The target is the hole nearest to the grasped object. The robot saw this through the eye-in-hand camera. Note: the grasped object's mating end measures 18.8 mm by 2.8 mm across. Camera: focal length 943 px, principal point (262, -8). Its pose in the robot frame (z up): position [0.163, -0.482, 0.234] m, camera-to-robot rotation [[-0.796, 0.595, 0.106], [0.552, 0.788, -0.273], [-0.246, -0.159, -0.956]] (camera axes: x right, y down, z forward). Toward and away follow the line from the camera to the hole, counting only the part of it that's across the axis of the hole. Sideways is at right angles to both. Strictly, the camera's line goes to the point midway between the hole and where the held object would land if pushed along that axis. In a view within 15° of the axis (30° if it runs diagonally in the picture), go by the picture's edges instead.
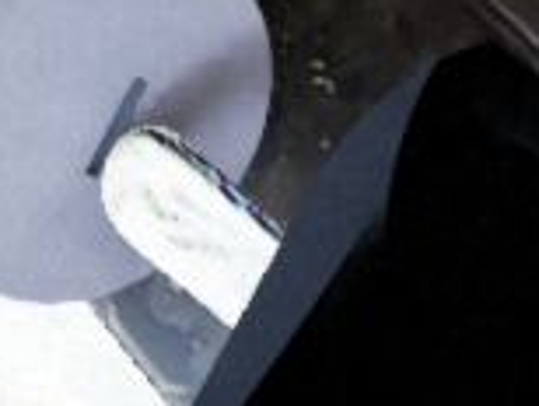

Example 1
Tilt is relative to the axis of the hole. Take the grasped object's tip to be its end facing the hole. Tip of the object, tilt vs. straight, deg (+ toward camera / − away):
5°

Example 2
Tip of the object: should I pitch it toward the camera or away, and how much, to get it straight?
Away, 5°

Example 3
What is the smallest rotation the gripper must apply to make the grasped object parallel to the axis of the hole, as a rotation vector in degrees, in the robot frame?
[5, 1, 1]

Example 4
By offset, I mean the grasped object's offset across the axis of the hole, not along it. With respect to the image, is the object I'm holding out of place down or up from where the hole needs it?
down

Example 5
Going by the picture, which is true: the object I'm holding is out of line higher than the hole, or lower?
lower

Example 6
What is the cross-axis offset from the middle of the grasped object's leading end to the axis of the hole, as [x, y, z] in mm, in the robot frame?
[-3.5, -2.3, 0.9]

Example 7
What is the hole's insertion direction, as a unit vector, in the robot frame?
[0.38, -0.77, -0.51]

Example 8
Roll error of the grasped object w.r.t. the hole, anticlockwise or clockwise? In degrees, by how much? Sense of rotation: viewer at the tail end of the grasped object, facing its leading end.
0 deg

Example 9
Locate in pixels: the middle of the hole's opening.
(116, 127)

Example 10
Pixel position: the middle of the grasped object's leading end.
(113, 152)

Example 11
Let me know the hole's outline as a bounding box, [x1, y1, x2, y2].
[86, 77, 147, 177]

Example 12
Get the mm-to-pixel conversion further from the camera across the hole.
4.4

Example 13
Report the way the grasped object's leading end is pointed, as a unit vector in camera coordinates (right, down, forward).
[-0.64, -0.35, 0.68]

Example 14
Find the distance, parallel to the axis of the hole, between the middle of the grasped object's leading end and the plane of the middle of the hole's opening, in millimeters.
1 mm

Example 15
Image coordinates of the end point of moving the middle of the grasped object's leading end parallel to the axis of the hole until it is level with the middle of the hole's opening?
(110, 149)

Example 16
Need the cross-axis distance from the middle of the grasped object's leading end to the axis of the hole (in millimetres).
4
